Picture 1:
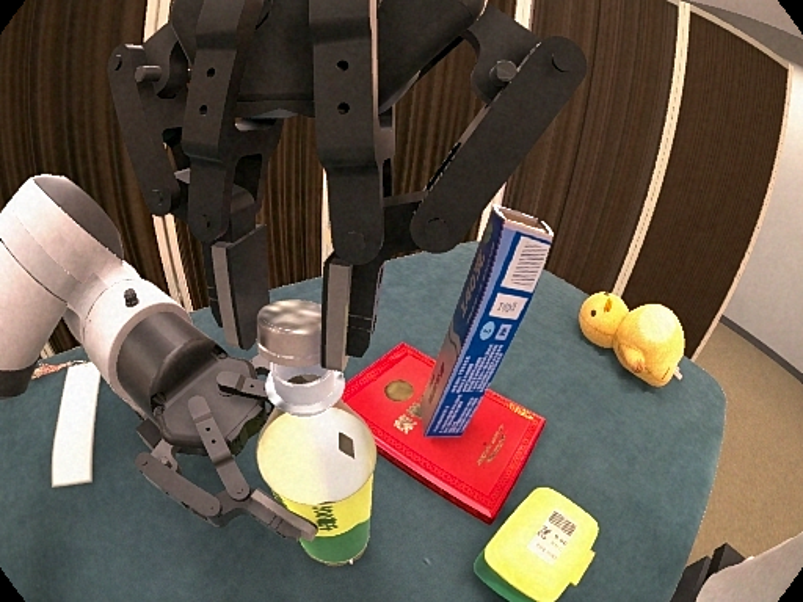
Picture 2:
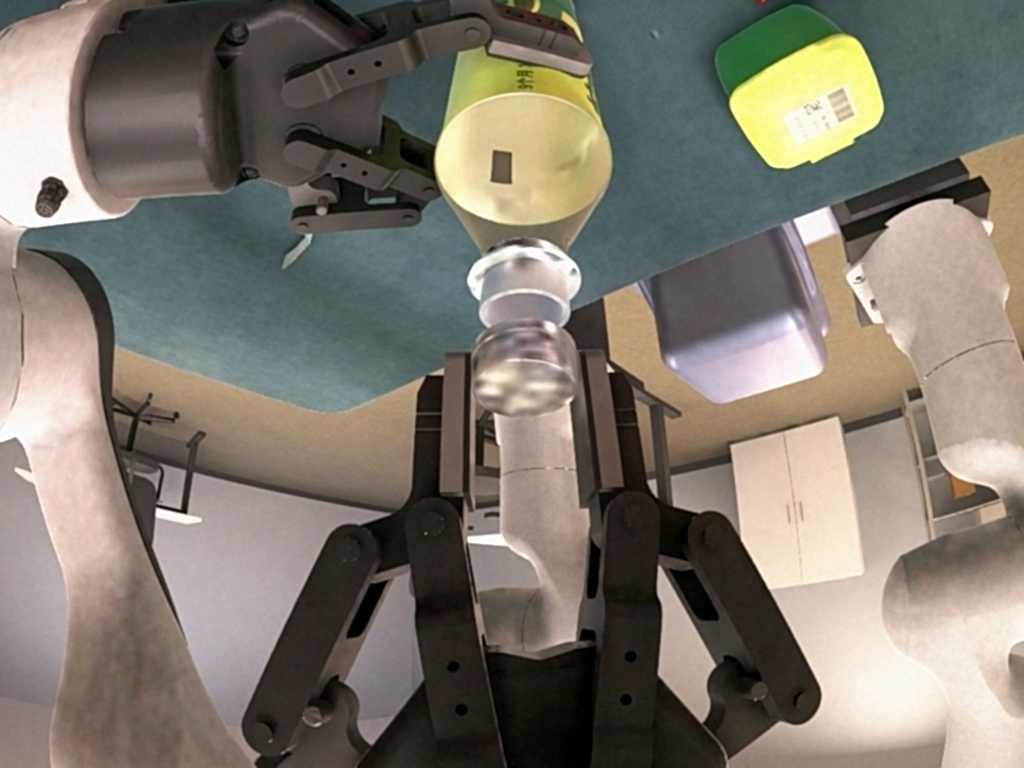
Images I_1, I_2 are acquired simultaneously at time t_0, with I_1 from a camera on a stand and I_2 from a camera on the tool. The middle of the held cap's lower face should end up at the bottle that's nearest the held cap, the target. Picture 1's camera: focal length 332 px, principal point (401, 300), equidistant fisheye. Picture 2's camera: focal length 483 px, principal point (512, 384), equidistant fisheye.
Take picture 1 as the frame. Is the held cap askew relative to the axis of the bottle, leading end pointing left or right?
Left
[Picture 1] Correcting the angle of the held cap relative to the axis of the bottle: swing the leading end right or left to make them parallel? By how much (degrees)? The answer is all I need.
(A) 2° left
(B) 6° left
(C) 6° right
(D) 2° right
C
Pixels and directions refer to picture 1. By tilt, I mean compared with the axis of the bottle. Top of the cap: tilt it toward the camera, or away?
Toward
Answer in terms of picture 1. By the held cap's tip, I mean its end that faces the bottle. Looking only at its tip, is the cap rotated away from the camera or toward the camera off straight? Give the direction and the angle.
Toward the camera, 11°
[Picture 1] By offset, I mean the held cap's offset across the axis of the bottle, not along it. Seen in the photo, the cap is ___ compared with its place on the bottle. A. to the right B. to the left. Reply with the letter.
B
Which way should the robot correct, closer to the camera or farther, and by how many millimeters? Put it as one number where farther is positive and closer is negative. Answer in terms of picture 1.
+2.2 mm
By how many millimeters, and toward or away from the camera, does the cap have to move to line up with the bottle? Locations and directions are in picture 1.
2.2 mm away from the camera.
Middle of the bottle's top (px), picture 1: (301, 362)
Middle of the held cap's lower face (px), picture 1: (296, 345)
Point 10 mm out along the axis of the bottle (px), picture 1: (299, 342)
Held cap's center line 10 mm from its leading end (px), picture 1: (296, 320)
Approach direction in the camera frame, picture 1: [-0.10, 0.84, 0.54]
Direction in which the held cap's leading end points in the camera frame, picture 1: [-0.15, 0.93, 0.34]
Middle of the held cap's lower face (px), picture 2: (523, 353)
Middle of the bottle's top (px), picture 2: (524, 316)
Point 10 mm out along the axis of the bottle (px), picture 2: (525, 348)
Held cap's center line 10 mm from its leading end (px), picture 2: (525, 384)
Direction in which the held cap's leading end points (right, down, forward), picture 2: [-0.03, -0.81, 0.59]
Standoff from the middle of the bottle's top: 10.3 mm
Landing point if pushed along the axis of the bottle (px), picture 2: (523, 320)
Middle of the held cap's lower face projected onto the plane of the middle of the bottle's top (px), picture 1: (298, 366)
